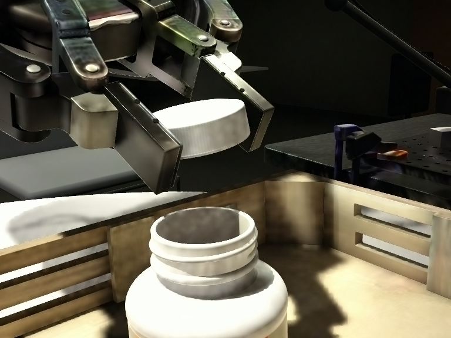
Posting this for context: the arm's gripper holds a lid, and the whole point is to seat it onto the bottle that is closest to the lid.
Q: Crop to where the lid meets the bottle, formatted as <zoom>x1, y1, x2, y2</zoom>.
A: <zoom>100, 70, 330, 300</zoom>
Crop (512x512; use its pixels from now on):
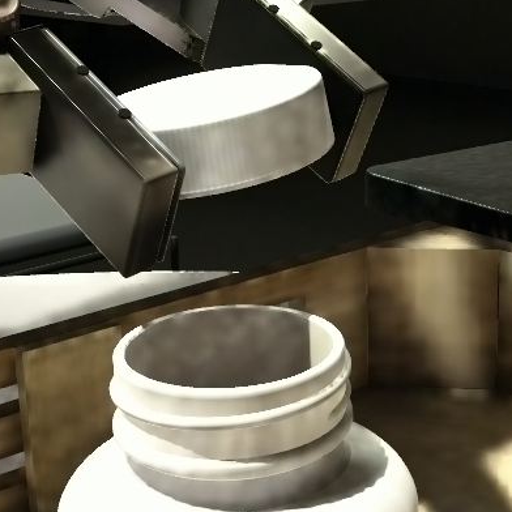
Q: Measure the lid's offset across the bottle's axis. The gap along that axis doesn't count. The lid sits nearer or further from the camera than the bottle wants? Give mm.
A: Further, 26.8 mm.
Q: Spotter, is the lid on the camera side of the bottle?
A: No
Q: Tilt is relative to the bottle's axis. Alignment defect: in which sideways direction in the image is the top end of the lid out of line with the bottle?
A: Left
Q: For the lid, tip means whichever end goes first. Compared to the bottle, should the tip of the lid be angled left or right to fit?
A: Left.
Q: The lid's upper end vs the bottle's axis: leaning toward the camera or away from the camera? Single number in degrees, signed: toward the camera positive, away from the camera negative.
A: 2
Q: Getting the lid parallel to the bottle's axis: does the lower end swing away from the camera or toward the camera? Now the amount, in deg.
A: 2° toward
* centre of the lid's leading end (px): (216, 160)
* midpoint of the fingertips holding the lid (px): (270, 184)
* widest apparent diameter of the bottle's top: 234 px
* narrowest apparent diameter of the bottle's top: 86 px
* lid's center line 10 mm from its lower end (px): (204, 102)
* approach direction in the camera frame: [0.03, 0.96, 0.27]
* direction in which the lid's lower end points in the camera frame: [0.18, 0.93, 0.31]
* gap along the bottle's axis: 22.2 mm
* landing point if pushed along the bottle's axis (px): (222, 286)
